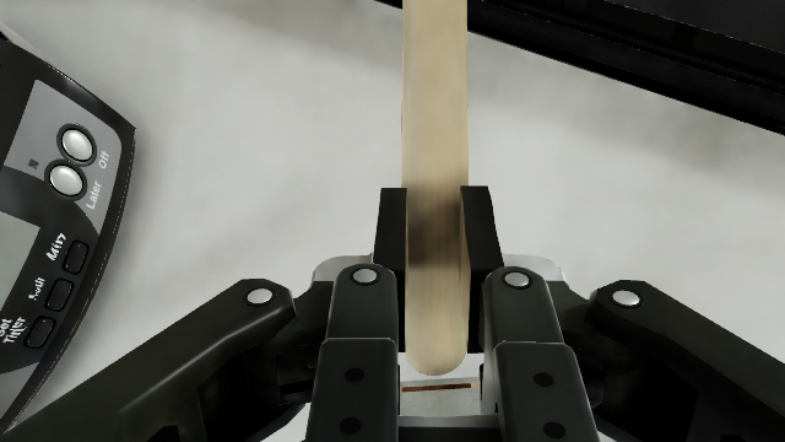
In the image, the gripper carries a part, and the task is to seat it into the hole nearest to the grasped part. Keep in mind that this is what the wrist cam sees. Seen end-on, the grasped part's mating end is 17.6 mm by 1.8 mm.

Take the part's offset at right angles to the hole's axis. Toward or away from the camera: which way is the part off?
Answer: Away from the camera

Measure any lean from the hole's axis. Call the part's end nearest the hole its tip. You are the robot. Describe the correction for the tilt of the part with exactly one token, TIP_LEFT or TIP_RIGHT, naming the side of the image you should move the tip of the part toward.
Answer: TIP_RIGHT

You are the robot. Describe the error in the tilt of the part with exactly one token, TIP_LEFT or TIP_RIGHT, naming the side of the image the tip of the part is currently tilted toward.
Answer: TIP_LEFT

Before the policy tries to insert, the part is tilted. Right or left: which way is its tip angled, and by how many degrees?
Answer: Left, 4 degrees
